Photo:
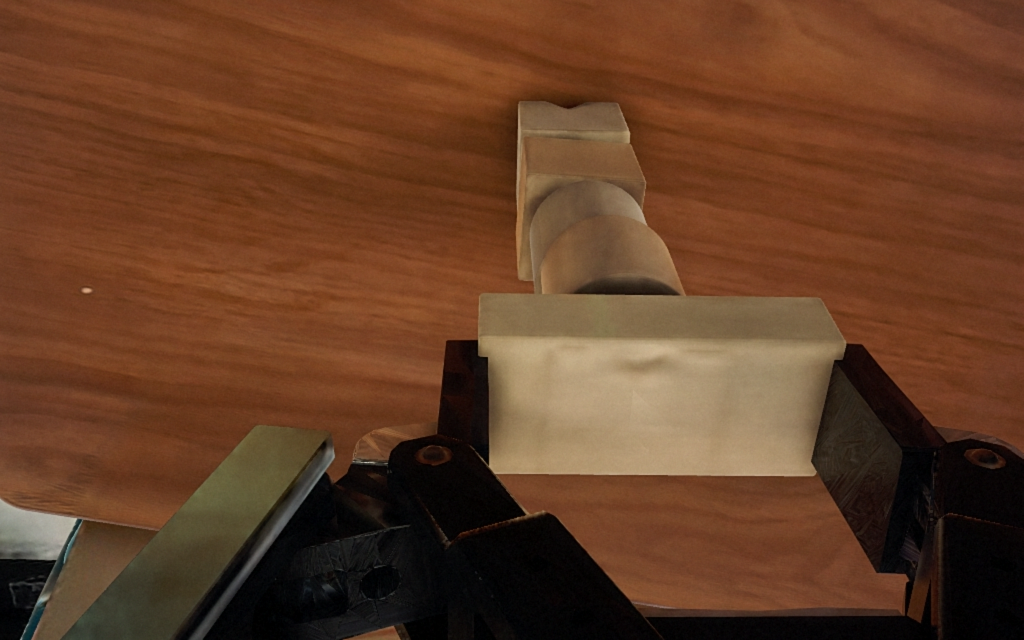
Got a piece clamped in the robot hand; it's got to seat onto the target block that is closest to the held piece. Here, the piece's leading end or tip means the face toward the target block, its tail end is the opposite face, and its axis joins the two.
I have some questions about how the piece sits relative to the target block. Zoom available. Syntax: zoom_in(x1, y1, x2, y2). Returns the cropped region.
zoom_in(370, 70, 830, 530)
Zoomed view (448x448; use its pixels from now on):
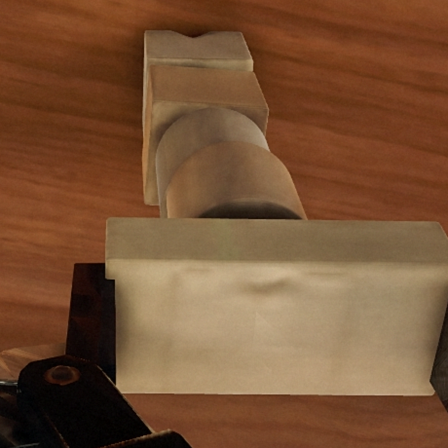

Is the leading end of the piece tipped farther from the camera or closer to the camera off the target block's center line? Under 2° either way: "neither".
Closer

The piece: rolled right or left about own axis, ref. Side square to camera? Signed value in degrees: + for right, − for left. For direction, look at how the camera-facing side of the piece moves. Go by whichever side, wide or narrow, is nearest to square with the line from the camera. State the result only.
16
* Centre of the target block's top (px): (245, 265)
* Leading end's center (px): (266, 284)
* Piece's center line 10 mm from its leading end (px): (273, 314)
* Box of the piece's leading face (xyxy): [105, 215, 439, 346]
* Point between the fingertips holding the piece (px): (268, 303)
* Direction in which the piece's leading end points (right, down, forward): [-0.01, -0.51, 0.86]
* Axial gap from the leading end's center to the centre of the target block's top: 8 mm
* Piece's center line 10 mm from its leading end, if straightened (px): (274, 312)
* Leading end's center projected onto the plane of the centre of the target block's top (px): (260, 262)
